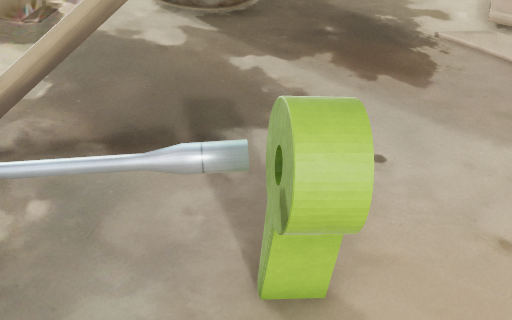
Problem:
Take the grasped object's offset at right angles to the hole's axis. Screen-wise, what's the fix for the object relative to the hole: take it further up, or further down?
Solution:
Take it further down on the screen.

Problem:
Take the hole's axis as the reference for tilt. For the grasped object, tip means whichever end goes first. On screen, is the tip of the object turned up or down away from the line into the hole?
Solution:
up

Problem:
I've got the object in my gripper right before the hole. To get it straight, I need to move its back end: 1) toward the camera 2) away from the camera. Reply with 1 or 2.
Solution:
1

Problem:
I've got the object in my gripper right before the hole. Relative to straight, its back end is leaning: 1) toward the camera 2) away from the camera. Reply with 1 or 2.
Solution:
2

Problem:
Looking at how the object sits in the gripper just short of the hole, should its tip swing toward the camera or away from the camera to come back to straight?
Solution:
Its tip should swing 9° away from the camera.
